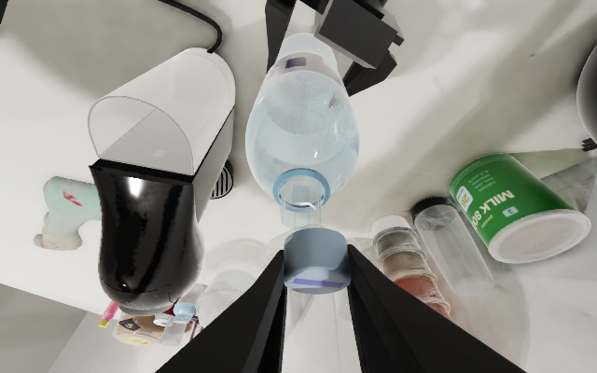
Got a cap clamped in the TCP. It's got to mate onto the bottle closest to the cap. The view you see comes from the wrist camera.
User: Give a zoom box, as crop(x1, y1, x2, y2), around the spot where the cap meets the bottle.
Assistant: crop(270, 180, 390, 300)
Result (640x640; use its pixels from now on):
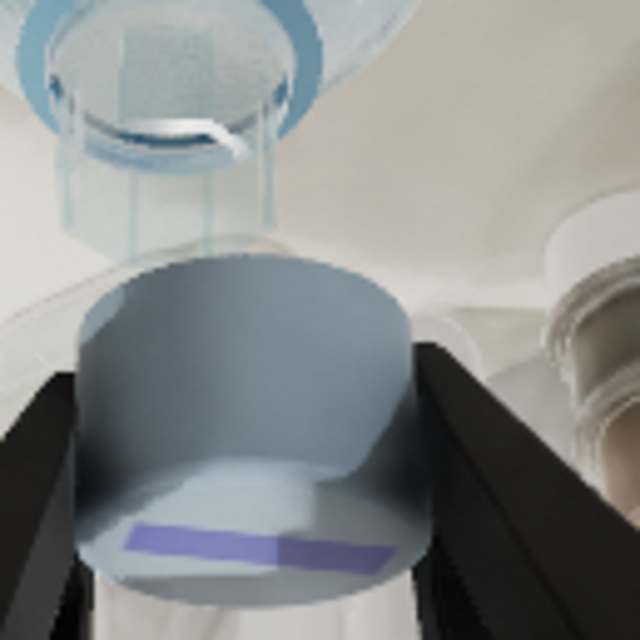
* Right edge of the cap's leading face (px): [412, 345]
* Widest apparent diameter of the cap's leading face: 336 px
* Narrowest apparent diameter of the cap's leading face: 168 px
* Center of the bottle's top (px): [167, 199]
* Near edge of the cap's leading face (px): [246, 253]
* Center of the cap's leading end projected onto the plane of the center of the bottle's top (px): [237, 196]
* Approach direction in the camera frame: [0.02, -0.65, 0.76]
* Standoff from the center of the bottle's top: 17 mm
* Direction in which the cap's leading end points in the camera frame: [0.01, -0.73, 0.68]
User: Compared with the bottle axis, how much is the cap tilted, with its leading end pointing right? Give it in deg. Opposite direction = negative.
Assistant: 0
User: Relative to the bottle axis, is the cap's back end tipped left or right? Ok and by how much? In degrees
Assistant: 0 deg
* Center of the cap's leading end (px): [243, 346]
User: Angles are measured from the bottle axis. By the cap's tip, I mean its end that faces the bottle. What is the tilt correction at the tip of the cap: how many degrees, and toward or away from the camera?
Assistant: 6° away from the camera
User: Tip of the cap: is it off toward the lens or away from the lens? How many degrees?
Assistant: Toward the lens, 6°
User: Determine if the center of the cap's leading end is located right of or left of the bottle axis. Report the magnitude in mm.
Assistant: Right, 7 mm
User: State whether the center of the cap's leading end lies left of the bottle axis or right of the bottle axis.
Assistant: Right
